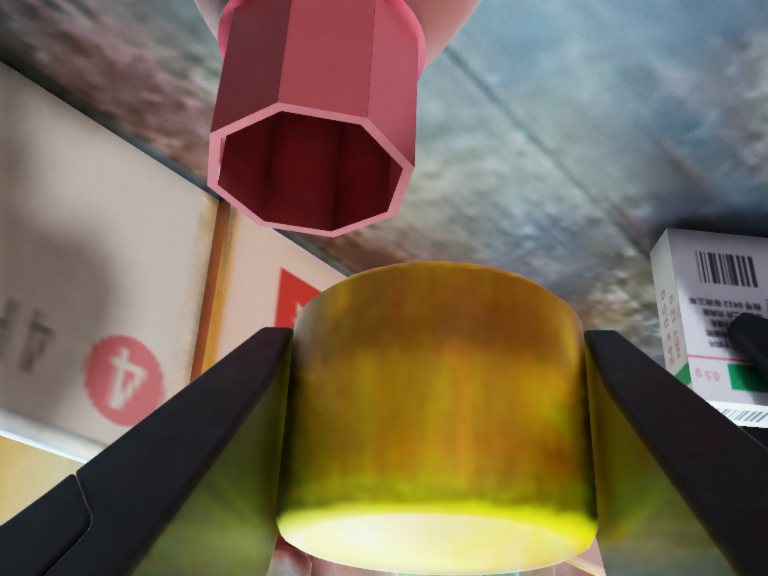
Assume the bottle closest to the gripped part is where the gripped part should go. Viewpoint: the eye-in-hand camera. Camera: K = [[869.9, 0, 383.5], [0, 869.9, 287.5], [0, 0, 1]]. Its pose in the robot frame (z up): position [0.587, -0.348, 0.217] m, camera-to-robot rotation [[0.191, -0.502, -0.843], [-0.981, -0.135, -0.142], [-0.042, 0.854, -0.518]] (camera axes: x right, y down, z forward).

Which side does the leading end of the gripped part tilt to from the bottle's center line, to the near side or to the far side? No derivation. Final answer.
Near side
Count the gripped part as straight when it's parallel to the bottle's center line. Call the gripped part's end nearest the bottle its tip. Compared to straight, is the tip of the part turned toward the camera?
Yes
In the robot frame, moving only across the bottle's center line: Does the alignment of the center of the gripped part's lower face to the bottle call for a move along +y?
Yes
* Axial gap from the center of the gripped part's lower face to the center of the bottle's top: 22 mm
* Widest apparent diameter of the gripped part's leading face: 276 px
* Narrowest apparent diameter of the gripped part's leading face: 124 px
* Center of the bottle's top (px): x=308, y=176
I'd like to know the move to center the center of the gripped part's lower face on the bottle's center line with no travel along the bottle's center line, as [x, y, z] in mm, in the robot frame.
[-4.0, 17.2, 0.0]
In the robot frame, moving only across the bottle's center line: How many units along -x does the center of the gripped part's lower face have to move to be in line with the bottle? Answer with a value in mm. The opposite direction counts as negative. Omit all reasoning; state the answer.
+4
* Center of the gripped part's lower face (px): x=437, y=324
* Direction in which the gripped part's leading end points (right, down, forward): [0.04, -0.88, 0.48]
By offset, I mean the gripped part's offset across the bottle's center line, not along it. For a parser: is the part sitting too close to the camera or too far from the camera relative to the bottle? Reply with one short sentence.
It is too close to the camera.
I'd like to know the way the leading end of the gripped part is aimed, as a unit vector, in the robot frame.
[0.04, 0.01, -1.00]
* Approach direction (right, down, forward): [0.04, -0.85, 0.52]
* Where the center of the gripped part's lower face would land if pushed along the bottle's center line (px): x=439, y=178
